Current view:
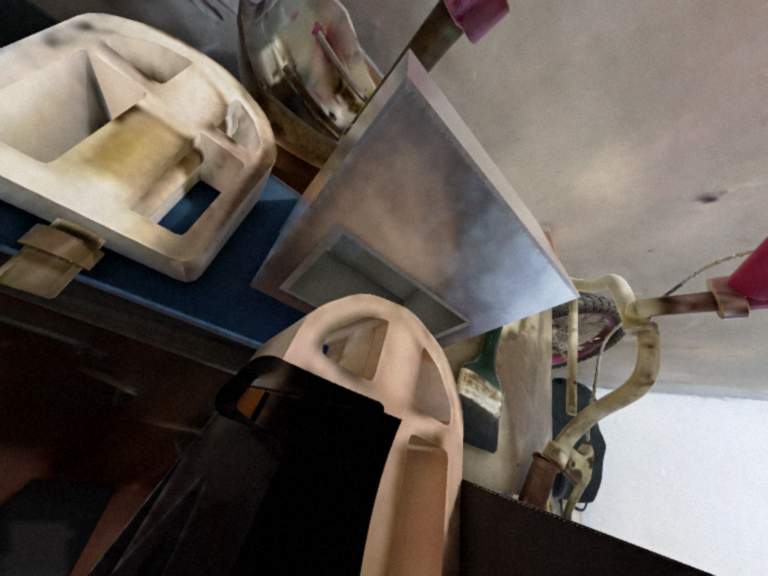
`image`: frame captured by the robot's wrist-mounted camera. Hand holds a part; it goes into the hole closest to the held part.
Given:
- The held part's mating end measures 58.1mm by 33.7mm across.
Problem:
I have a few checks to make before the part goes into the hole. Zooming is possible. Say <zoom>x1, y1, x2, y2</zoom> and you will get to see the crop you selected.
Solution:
<zoom>230, 160, 580, 510</zoom>
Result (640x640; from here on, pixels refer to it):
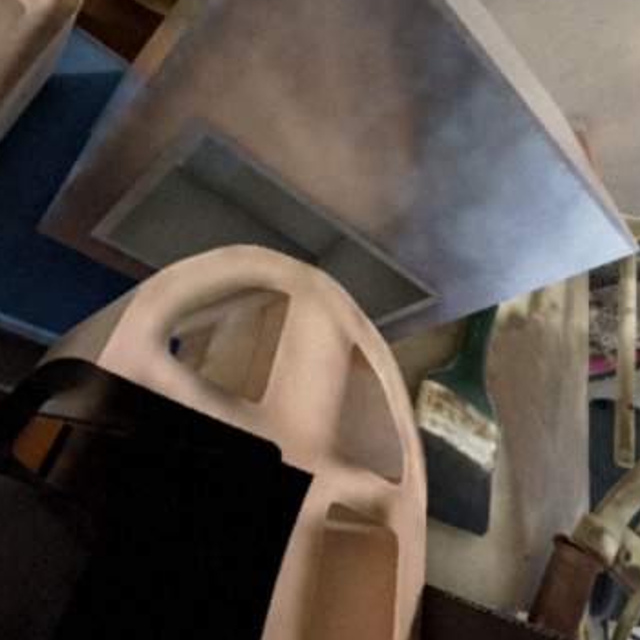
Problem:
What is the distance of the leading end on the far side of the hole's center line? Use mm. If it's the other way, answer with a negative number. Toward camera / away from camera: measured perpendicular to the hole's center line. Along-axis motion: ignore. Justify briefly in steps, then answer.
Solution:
Leading end at (270, 303), hole at (274, 267)
Gap along the axis ≈ 9.3 mm
Pushed straight in, it lands at (274, 266)
Its miss has a component of 1.6 px towards the camera
Scale that way ≈ 2.81 px/mm
Offset = 1.6 / 2.81 = 0.6 mm
So: -0.6
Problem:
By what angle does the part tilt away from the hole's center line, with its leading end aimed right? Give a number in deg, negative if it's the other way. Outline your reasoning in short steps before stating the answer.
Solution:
Leading end at (270, 303)
20 mm back along its center line: (240, 401)
If it were straight, that would be at (259, 404)
The difference has a component of 19.0 px left
At about 5.88 px/mm, that's 19.0 / 5.88 = 3.2 mm
Its tail end leans asin(3.2 / 20) = 9° that way, so its leading end points right
So: 9
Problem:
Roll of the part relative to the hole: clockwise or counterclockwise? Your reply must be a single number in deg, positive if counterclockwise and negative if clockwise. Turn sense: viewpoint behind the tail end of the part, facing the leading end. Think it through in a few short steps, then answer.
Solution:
Across its leading end, its midline runs from (234, 278) to (303, 326)
Matched to the hole, that would run from (234, 278) to (303, 326)
So it's rolled about 0°
So: 0
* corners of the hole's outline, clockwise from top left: (205, 134), (432, 296), (314, 345), (105, 237)
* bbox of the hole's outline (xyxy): [105, 134, 432, 345]
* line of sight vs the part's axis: 59 degrees
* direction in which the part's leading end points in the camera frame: [0.24, -0.73, 0.64]
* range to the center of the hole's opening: 9.6 cm
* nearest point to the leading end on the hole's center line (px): (270, 304)
